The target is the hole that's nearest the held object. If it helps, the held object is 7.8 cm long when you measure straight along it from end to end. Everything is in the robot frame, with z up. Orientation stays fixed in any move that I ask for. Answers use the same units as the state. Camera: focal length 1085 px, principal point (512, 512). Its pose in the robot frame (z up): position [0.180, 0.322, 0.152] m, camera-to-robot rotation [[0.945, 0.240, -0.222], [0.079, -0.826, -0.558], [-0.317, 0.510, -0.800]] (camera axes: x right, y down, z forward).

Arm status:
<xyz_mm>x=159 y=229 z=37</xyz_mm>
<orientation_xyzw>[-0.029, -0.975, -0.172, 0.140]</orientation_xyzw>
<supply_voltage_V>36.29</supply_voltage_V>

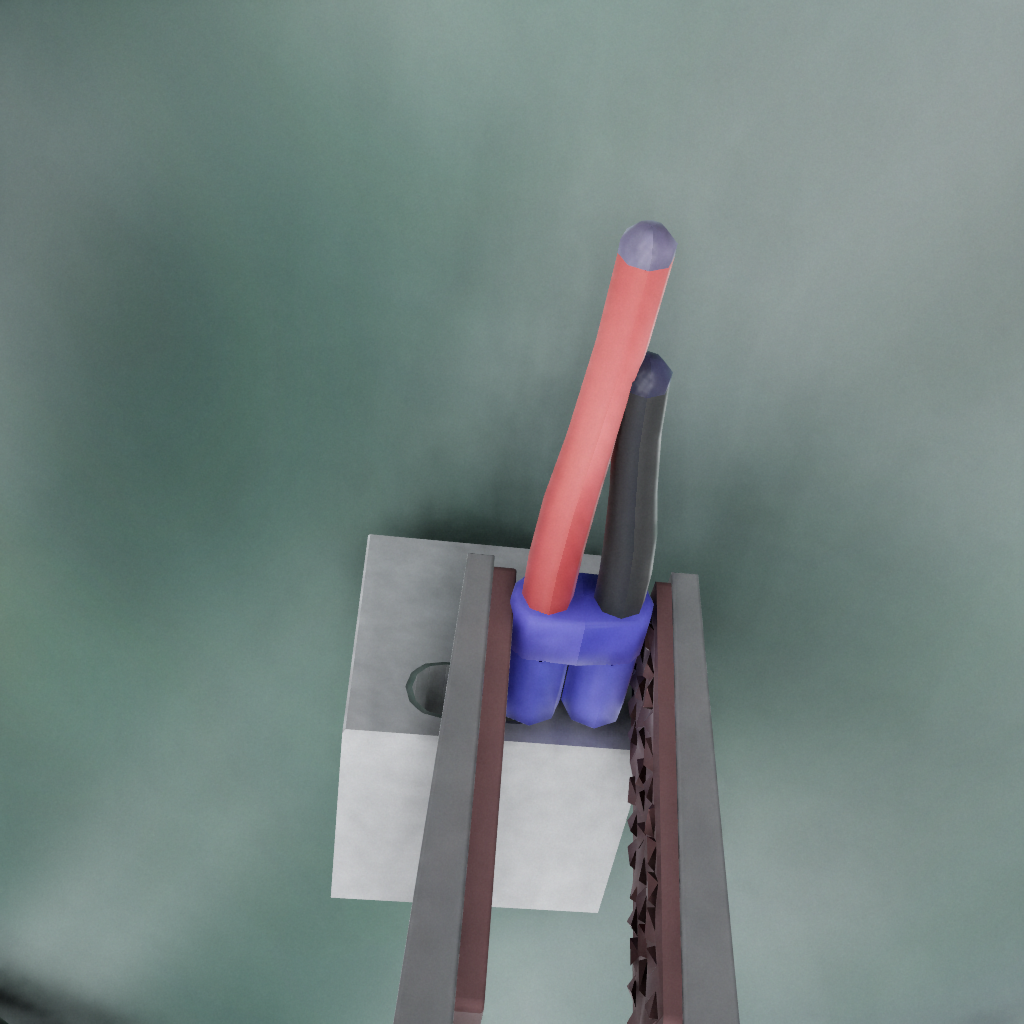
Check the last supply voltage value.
36.29 V
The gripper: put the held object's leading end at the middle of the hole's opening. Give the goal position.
x=148 y=228 z=39
